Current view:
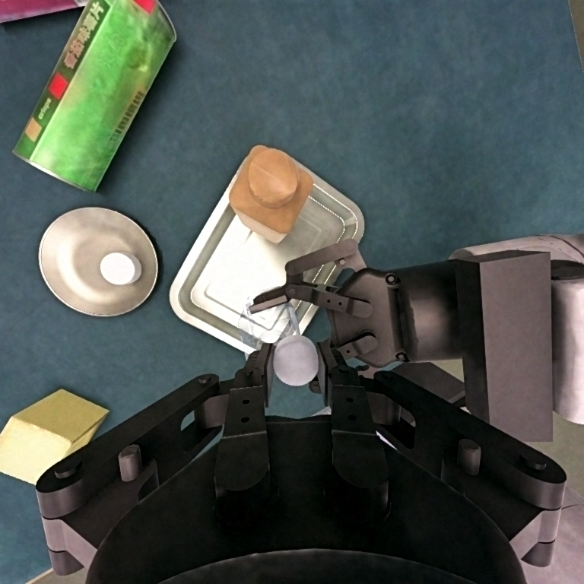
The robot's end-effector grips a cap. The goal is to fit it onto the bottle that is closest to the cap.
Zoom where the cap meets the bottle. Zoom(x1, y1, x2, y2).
zoom(210, 290, 350, 430)
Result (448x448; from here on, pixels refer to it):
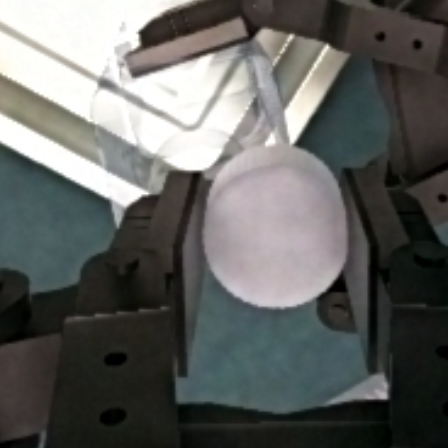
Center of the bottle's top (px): x=200, y=171
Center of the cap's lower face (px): x=275, y=210
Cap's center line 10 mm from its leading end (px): x=276, y=228
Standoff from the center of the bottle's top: 23 mm
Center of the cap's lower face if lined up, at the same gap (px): x=204, y=210
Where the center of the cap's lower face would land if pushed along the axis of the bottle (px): x=262, y=171
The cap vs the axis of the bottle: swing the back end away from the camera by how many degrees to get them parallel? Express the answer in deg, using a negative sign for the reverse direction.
4
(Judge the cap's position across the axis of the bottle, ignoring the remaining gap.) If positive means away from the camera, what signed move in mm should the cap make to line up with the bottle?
-4 mm
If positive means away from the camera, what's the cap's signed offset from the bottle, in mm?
+4 mm
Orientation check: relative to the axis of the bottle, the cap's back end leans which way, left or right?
Left
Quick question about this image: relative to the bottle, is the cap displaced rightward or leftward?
It's displaced rightward.
